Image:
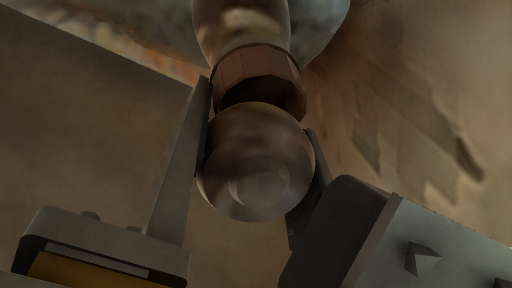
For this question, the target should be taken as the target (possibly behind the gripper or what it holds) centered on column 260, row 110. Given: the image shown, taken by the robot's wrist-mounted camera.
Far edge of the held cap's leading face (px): (260, 193)

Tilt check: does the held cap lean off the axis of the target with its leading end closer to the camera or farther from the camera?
Farther
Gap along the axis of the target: 10.7 mm
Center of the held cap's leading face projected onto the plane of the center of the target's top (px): (248, 131)
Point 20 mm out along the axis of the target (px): (269, 148)

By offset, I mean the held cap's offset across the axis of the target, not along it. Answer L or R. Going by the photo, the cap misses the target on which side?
L

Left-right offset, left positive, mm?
6.6 mm

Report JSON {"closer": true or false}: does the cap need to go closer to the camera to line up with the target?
{"closer": true}

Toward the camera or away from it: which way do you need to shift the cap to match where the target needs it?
Toward

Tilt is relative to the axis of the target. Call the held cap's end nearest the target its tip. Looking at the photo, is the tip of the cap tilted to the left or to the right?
To the left.

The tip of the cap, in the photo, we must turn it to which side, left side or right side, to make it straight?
right
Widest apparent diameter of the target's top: 94 px
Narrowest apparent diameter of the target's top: 70 px
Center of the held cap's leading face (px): (251, 150)
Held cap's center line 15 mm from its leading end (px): (256, 171)
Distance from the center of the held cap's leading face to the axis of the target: 11.8 mm
